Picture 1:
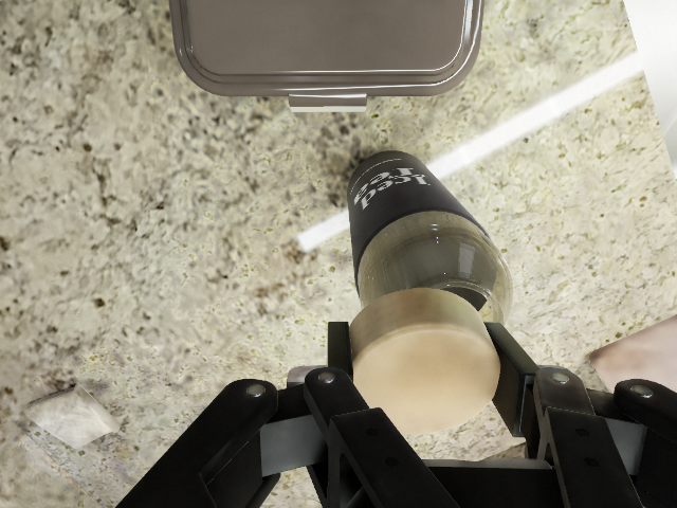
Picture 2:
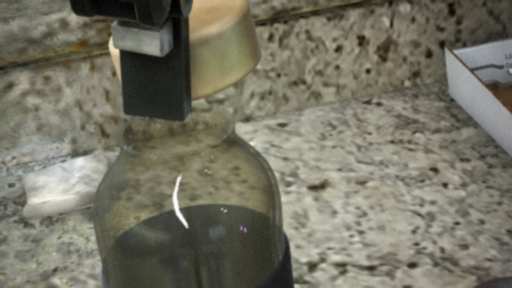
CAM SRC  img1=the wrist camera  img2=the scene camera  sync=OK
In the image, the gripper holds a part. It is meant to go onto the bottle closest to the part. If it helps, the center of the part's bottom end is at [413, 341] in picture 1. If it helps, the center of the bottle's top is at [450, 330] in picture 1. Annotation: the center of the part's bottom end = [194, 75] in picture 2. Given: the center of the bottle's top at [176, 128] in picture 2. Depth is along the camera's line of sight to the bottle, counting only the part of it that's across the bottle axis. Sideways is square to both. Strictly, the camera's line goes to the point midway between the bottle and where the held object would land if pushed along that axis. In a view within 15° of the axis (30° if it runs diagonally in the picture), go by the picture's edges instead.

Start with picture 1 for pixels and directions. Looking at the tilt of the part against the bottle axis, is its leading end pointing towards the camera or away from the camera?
Towards
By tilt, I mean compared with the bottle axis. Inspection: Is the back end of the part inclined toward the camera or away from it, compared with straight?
The back end is inclined 9° away from the camera.
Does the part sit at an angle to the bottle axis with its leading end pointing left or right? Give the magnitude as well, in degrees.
Right, 3°
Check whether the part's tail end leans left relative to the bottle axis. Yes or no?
Yes
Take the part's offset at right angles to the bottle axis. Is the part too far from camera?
No
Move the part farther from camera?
Yes
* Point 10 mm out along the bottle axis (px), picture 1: [457, 344]
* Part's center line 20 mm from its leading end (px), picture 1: [423, 383]
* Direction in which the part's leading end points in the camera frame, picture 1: [-0.02, -0.52, 0.86]
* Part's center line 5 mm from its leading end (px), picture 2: [190, 62]
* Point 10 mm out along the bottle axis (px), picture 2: [172, 102]
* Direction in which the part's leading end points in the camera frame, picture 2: [0.26, 0.87, 0.41]
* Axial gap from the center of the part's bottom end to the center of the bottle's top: 12.4 mm
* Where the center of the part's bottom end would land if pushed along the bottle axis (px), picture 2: [199, 107]
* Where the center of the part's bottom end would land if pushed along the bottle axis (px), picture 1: [408, 323]
